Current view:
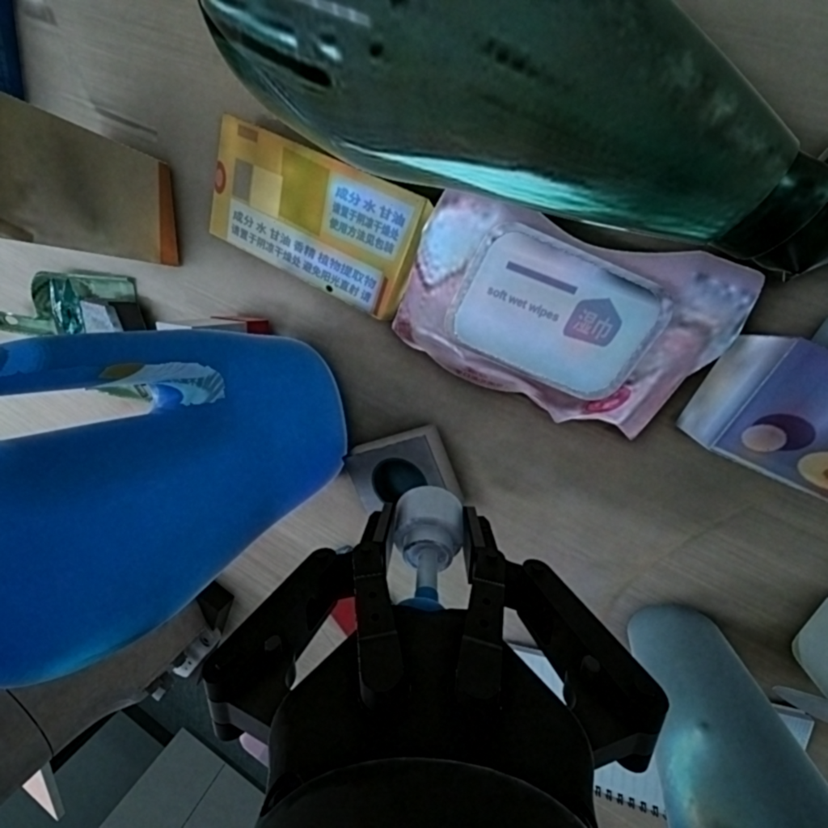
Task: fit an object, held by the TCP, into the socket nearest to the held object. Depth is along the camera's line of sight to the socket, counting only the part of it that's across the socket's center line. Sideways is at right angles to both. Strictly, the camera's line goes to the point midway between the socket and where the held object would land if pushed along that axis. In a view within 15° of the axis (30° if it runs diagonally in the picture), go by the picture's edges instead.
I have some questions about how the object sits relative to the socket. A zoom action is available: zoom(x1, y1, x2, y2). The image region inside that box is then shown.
zoom(340, 400, 610, 670)
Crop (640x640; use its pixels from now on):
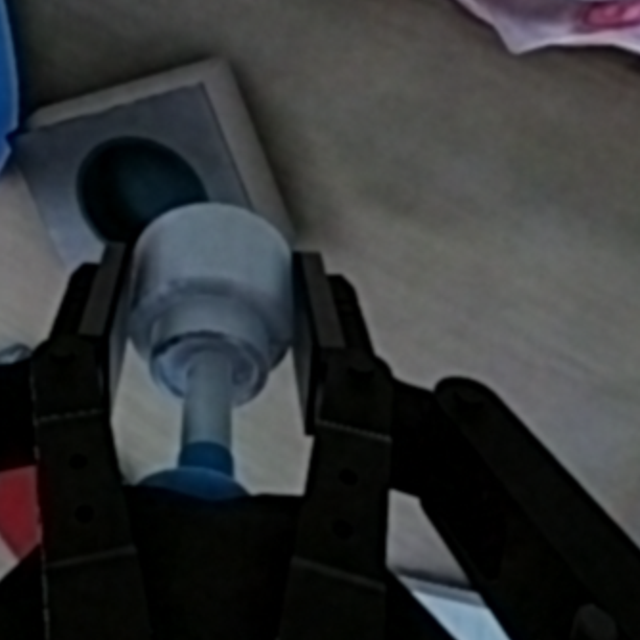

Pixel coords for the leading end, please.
[212, 264]

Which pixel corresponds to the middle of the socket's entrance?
[141, 202]

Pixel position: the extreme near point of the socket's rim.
[169, 155]

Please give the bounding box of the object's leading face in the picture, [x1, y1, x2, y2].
[134, 202, 291, 320]

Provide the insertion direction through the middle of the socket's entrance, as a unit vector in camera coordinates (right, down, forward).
[0.33, -0.29, 0.90]

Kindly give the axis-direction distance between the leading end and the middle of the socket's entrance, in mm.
36.0

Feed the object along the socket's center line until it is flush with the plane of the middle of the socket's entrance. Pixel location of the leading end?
[246, 195]

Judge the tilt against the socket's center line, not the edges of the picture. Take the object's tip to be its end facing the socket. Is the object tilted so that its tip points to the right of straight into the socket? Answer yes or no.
no

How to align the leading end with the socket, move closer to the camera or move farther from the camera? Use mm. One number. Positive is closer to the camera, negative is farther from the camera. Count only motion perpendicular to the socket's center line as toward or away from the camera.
-23.7

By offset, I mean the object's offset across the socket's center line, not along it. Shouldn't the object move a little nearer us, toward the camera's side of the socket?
No

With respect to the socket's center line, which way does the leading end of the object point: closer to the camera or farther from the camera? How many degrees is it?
1.1 deg closer
